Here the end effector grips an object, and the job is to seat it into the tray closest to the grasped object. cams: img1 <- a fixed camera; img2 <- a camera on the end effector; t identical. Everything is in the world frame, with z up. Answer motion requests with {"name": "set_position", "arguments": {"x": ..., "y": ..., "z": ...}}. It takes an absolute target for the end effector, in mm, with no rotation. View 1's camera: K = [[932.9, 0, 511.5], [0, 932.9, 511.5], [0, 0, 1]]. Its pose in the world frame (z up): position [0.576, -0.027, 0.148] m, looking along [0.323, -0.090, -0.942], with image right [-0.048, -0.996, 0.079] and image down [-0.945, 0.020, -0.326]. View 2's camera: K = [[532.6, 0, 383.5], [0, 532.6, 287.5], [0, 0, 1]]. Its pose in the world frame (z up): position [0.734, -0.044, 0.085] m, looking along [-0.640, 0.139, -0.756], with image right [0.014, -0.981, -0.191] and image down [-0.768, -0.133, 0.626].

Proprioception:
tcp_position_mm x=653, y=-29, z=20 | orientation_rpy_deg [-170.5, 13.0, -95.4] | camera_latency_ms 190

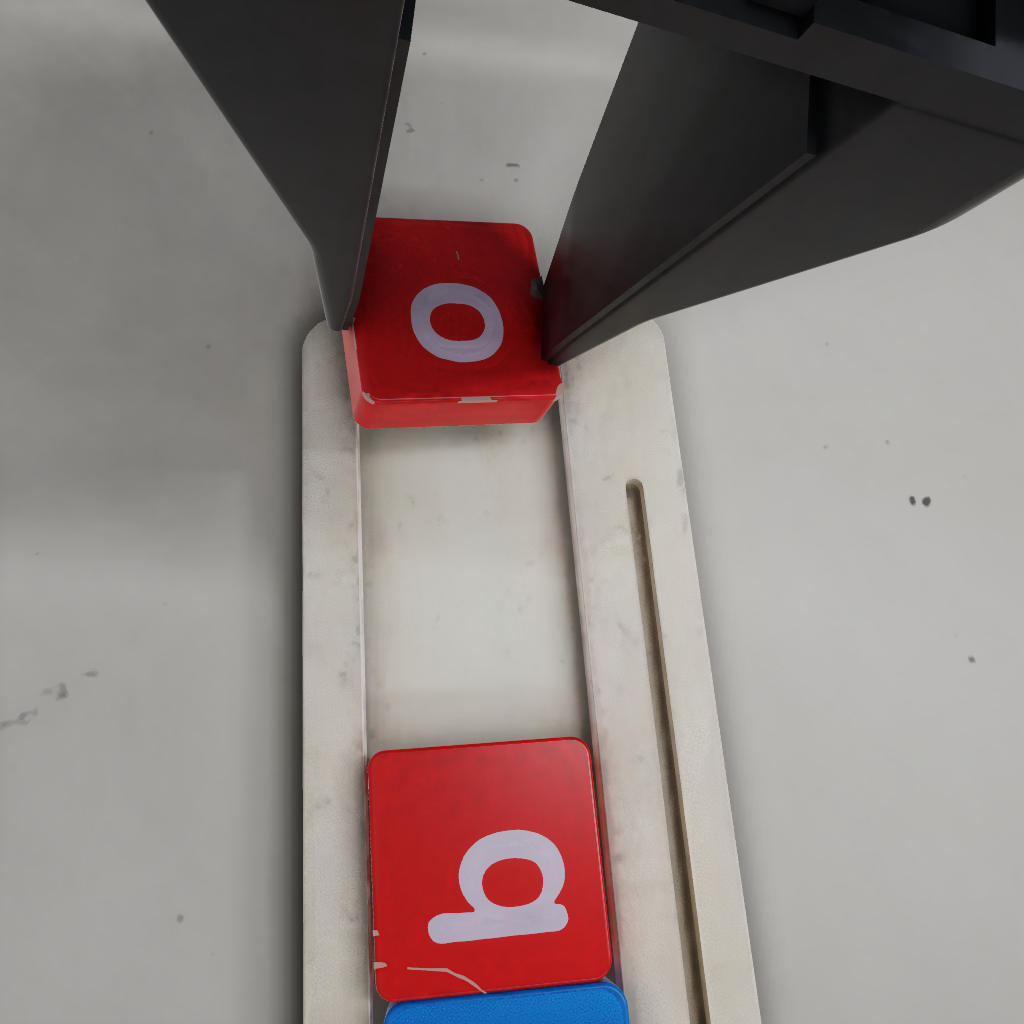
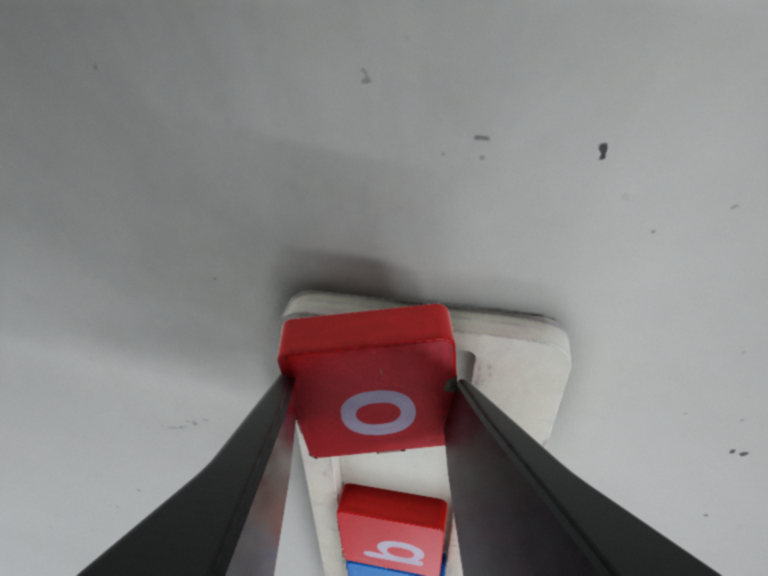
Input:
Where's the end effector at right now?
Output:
x=653, y=-29, z=20

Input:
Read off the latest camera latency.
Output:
190 ms

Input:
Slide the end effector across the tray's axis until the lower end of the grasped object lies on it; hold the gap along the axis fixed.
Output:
{"name": "set_position", "arguments": {"x": 621, "y": -33, "z": 20}}
